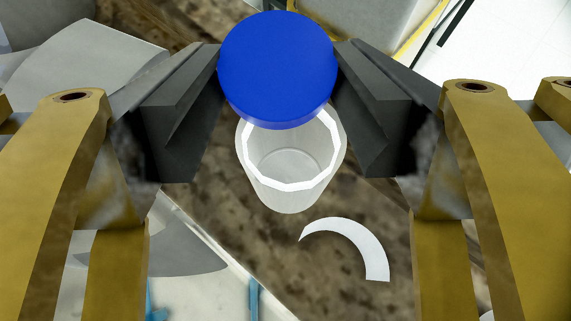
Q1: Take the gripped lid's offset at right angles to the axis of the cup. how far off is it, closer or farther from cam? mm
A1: farther, 25 mm
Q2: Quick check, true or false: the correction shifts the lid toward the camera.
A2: True
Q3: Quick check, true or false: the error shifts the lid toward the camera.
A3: False
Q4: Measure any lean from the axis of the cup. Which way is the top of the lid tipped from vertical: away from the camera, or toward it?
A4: toward
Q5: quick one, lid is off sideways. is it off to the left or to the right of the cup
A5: to the left
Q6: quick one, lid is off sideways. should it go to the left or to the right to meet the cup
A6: to the right
